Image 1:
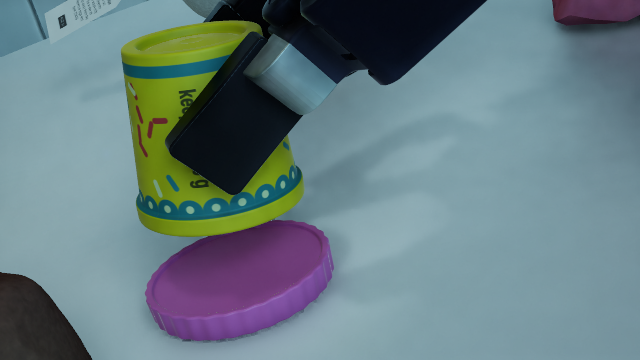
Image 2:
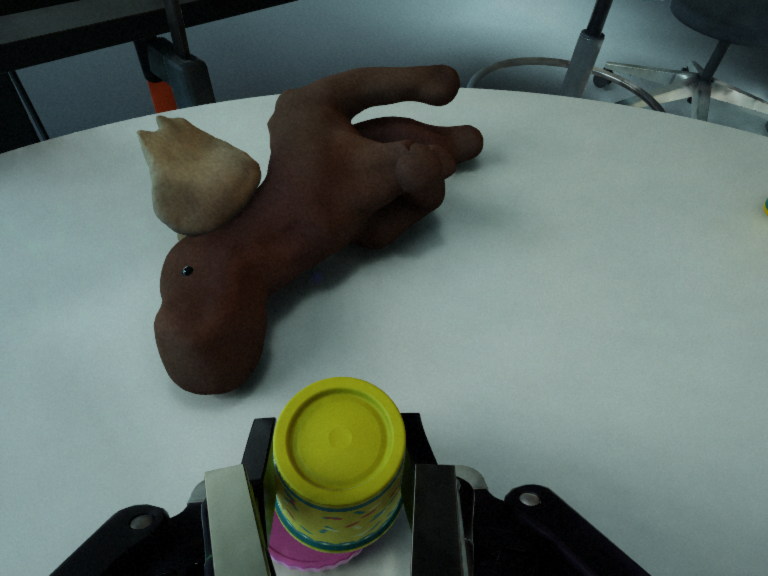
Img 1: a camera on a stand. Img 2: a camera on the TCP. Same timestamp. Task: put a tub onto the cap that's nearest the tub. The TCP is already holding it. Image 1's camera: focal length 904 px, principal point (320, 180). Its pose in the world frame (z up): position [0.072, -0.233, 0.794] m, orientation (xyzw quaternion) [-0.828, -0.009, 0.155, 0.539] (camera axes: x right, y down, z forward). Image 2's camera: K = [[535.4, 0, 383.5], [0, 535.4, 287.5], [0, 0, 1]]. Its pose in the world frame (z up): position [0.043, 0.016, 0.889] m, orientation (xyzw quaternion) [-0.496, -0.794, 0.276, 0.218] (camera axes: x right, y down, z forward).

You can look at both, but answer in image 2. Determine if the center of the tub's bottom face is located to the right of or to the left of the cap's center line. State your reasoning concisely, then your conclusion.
Bottom at (339, 480), cap at (316, 492)
Gap along the axis ≈ 16.7 mm
Pushed straight on, it lands at (339, 498)
Its miss has a component of 23.1 px right
Scale that way ≈ 2.67 px/mm
Offset = 23.1 / 2.67 = 8.7 mm
Answer: right
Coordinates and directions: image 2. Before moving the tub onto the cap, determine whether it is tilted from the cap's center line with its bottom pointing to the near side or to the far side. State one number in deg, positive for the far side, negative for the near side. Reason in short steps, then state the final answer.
If it were straight, the tub would be seen about 21° from end-on
It's seen about 15° from end-on
Its tail end leans 21 - 15 = 6° to the near side, so its bottom points to the far side
Answer: 6
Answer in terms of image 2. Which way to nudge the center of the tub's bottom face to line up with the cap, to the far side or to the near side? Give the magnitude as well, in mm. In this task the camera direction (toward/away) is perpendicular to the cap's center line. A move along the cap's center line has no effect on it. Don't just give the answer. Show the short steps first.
Image 2: bottom at (339, 480), cap at (316, 492)
Image 1: bottom at (222, 201), cap at (237, 268)
Let g be the gap along the axis, d the offset away from image 2's camera, and s the offset to the right in image 2
s ≈ 8.6 mm
In image 2 it looks 3.0 mm out along the axis: 0.35 g + 0.94 d - 0.05 s = 3.0
In image 1 it looks 18.9 mm out along the axis: 0.9 g - 0.04 d + 0.43 s = 18.9
Solving: g = 16.8 mm, d = -2.6 mm
Answer: far side, 2.6 mm
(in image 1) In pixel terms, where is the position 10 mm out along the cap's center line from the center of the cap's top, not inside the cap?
(227, 236)
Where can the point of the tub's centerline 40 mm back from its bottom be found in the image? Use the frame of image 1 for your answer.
(195, 62)
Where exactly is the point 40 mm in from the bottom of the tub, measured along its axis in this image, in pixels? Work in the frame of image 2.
(340, 444)
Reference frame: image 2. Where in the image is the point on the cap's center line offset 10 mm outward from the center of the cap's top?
(315, 482)
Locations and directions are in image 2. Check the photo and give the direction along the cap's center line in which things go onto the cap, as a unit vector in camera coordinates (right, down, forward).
[-0.07, 0.66, 0.75]
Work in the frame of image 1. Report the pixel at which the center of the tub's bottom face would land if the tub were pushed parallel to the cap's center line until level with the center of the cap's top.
(239, 253)
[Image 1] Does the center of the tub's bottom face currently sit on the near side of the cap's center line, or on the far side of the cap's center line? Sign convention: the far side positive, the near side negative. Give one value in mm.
8.9
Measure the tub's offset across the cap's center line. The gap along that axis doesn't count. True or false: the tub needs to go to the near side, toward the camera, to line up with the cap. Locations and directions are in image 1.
True
